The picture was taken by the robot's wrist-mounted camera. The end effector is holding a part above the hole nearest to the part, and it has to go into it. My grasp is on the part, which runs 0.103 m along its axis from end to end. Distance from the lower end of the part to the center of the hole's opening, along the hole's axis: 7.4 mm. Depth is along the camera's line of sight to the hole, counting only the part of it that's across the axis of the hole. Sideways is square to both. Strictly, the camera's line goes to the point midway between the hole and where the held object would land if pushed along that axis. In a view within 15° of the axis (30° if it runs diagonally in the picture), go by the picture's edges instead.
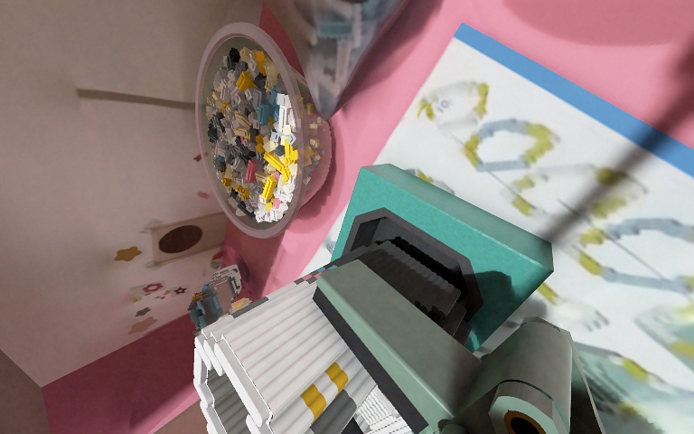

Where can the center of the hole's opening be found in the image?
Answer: (398, 276)

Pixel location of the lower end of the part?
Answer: (399, 300)

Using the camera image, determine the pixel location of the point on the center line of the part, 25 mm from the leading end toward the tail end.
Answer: (379, 321)

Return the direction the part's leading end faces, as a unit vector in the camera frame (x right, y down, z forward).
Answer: [0.62, -0.18, 0.77]

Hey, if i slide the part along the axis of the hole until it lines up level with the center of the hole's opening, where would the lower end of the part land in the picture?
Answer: (404, 295)

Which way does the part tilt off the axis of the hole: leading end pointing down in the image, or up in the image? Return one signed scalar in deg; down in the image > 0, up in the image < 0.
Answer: 1

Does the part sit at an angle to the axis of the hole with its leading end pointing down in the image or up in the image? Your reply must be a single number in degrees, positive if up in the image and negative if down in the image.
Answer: -1

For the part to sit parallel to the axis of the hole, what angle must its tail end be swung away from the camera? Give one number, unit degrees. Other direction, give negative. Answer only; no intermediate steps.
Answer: 3
